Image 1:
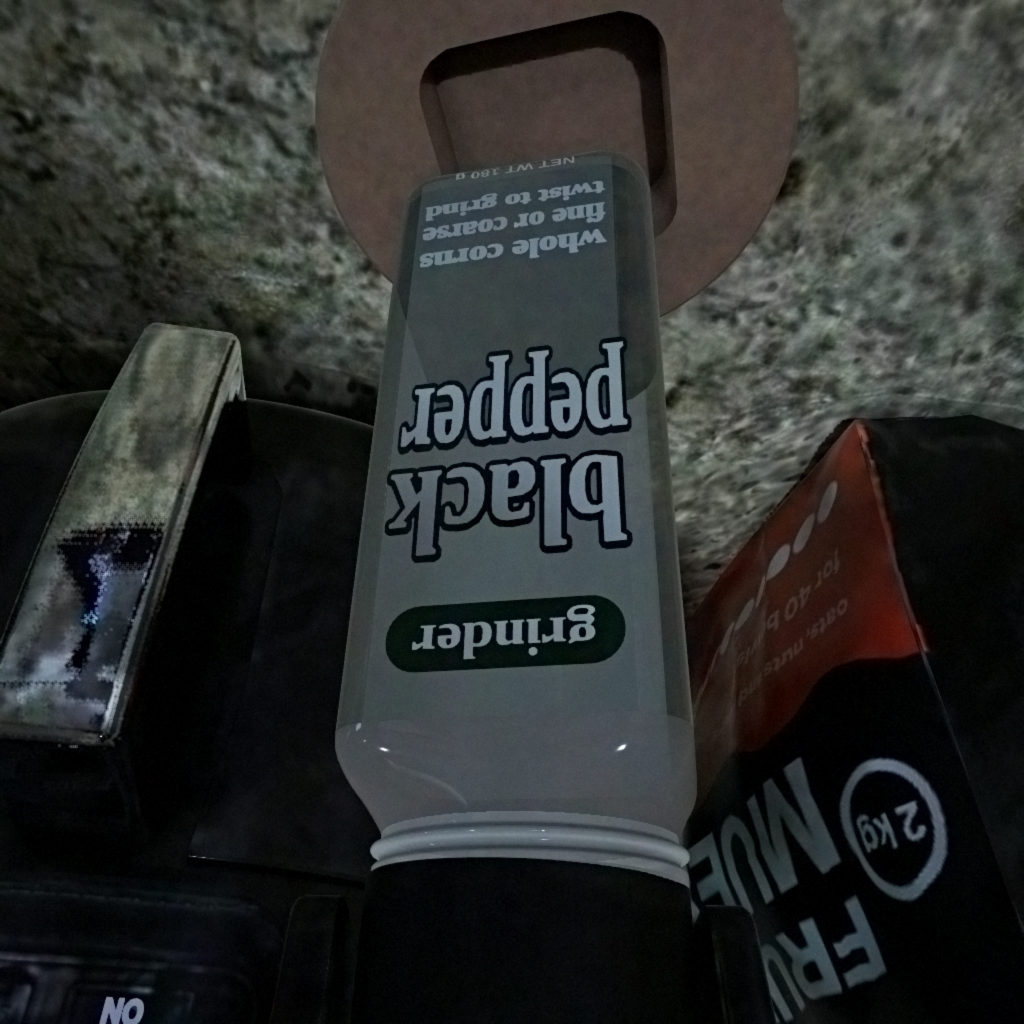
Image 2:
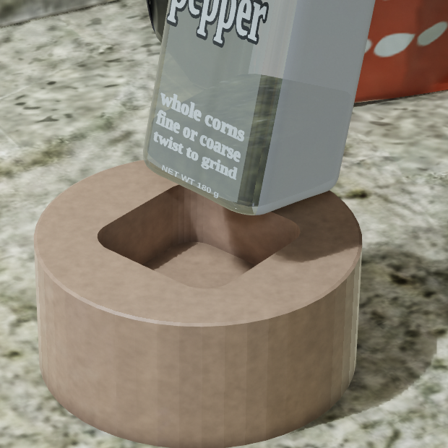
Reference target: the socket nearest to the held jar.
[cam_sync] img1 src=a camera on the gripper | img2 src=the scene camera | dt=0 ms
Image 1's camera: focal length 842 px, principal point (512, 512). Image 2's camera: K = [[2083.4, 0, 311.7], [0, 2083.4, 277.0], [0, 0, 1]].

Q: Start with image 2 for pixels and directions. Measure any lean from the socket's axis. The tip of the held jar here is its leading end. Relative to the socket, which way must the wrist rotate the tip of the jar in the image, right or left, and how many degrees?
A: Right, 9 degrees

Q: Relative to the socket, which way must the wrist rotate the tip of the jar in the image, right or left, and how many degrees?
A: Right, 9 degrees

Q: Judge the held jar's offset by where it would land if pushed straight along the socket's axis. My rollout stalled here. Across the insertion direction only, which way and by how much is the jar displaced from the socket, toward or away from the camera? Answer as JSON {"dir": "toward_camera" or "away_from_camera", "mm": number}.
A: {"dir": "away_from_camera", "mm": 6.0}

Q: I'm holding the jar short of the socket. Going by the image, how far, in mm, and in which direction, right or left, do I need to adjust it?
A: 12.8 mm, left

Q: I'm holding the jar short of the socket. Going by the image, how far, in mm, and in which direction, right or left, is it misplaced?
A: 12.8 mm, right

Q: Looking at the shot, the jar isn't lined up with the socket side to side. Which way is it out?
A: Right

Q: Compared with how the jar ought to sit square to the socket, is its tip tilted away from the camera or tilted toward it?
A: Toward it
